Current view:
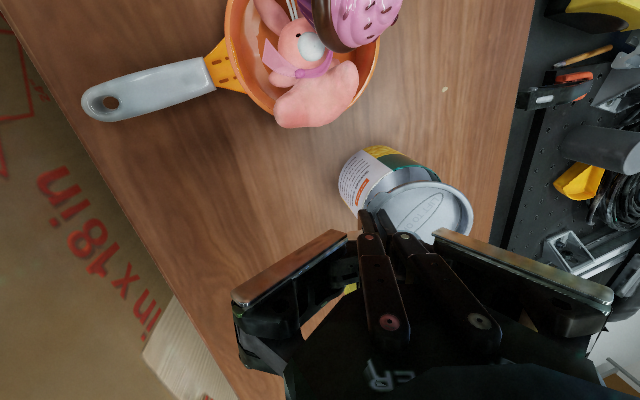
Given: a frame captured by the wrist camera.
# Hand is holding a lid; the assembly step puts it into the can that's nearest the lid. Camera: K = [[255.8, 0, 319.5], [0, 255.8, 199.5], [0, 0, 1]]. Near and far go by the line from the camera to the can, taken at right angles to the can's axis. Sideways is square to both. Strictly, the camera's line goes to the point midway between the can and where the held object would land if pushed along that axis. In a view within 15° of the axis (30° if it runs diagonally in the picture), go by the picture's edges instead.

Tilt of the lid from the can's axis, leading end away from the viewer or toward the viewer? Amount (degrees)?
away, 11.1 deg
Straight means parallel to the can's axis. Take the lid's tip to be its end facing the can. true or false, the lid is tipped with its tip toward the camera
false
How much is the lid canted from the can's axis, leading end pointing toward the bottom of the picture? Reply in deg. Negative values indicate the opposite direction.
-14.6
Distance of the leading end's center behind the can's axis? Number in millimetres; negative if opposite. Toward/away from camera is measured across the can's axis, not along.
3.2
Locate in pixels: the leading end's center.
(415,219)
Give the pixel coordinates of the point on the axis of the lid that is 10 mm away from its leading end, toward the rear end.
(418,228)
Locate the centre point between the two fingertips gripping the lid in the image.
(370,222)
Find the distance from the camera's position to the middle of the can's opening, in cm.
19.3 cm
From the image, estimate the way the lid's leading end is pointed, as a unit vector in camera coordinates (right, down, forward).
[0.08, -0.50, 0.86]
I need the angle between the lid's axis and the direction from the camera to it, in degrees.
36.7 deg
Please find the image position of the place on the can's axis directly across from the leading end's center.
(413,216)
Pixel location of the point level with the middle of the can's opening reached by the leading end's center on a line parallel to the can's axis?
(405,211)
